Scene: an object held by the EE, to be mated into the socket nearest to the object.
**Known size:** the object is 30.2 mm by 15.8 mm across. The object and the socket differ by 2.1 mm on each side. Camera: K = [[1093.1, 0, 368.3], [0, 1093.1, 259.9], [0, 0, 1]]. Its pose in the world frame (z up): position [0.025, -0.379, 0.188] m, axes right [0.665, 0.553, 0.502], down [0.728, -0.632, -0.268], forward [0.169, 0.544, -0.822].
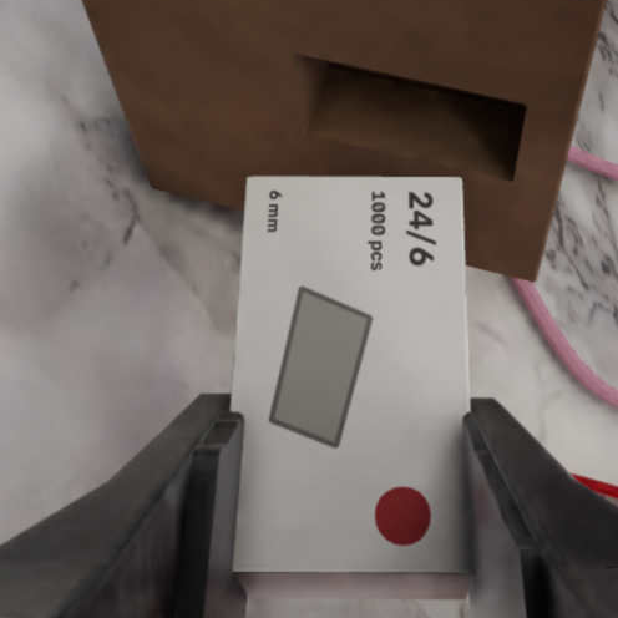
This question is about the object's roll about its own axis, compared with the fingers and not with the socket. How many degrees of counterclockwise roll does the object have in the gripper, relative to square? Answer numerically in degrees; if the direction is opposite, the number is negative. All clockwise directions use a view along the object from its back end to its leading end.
-1
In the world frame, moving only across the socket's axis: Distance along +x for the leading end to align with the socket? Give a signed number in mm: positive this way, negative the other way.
2
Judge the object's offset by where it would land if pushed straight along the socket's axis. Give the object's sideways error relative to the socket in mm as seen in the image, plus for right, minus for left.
-3 mm
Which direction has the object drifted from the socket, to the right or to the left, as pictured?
It has drifted to the left.
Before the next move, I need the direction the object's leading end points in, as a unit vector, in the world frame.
[-0.56, 0.82, -0.14]
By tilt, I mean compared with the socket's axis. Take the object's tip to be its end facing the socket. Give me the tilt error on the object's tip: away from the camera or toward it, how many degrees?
Away from the camera, 3°
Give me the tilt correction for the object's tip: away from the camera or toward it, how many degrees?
Toward the camera, 3°
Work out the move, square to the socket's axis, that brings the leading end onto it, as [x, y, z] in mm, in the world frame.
[1.9, 0.7, 3.7]
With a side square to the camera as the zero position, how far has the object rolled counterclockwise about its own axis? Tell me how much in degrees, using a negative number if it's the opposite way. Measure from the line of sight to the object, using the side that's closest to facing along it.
2
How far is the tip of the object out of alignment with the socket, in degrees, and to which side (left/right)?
16 degrees, left
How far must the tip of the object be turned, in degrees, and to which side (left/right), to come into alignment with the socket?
16 degrees, right
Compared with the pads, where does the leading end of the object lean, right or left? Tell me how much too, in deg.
right, 1°
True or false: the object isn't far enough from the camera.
False
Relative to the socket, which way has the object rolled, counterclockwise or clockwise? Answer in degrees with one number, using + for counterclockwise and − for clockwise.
-1
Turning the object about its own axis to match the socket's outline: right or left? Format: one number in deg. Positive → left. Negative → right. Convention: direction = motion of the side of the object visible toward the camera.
1
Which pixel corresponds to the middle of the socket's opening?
(407, 119)
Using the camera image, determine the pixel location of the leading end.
(355, 204)
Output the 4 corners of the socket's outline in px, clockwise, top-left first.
(292, 53), (526, 104), (513, 181), (303, 133)
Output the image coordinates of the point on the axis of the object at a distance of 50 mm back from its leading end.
(349, 548)
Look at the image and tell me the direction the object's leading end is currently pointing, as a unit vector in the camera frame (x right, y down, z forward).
[0.01, -0.88, 0.47]
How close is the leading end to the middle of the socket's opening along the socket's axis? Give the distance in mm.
15 mm
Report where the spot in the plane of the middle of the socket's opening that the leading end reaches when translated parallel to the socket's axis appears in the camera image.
(383, 122)
